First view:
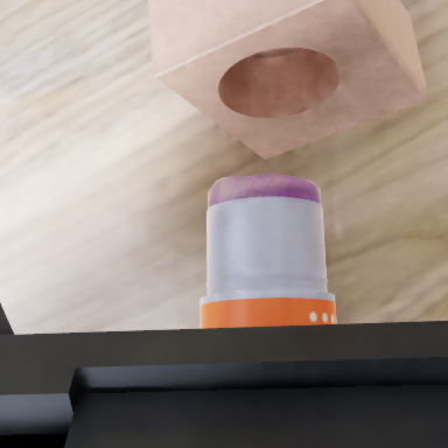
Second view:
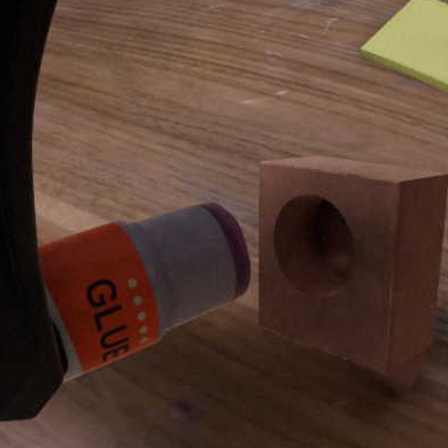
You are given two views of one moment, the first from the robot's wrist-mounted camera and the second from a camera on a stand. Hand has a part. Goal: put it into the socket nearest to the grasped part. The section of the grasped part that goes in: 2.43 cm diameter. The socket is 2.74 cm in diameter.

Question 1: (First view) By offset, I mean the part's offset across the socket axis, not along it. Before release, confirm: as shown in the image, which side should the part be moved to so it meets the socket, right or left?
Right
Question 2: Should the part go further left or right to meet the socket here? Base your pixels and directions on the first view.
right
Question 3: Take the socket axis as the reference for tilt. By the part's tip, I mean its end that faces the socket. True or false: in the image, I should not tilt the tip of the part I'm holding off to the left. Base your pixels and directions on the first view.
False
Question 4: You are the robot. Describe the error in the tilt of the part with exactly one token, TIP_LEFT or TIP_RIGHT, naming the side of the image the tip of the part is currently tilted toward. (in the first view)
TIP_RIGHT
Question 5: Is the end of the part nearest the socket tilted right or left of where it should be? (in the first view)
right
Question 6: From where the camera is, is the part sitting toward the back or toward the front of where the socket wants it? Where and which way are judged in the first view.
front
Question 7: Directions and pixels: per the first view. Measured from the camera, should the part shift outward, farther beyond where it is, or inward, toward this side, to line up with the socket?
Outward
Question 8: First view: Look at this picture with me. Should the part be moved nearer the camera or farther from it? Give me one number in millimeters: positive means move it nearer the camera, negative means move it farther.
-0.8 mm
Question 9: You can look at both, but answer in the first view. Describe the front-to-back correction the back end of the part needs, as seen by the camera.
Leaning toward the camera
